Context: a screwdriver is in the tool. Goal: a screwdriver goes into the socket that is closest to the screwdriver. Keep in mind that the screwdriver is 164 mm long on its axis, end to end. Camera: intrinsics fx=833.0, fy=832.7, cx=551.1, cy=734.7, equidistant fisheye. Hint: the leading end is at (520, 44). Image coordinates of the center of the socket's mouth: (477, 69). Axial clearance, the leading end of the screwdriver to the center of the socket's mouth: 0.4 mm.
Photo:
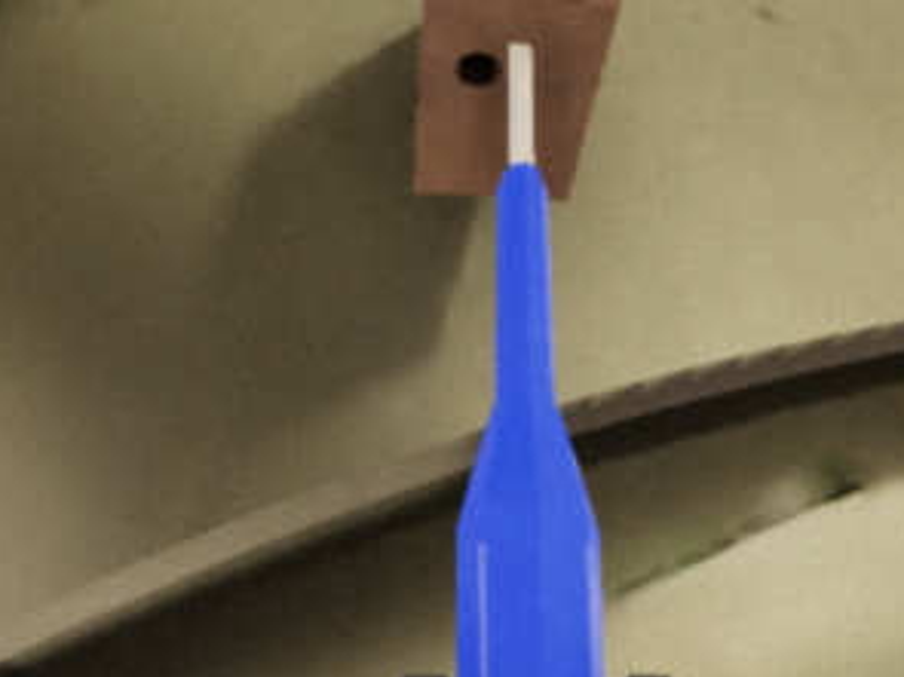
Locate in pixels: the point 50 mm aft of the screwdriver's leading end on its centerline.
(524, 322)
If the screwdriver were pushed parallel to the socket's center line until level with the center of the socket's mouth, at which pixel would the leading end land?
(520, 42)
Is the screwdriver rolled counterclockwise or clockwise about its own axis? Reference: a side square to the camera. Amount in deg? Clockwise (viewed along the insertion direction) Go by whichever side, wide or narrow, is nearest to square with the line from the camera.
clockwise, 8°
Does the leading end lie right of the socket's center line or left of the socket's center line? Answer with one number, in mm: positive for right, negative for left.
6.0
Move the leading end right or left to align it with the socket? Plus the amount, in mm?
left, 6.0 mm
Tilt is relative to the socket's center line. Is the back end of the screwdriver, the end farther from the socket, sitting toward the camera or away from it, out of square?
Away from it
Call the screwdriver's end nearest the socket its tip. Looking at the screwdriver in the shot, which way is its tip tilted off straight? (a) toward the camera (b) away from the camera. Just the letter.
a
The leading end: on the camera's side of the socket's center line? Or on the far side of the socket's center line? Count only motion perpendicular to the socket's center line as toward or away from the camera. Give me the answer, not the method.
camera's side
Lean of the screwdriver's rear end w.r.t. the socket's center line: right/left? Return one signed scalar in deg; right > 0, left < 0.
0
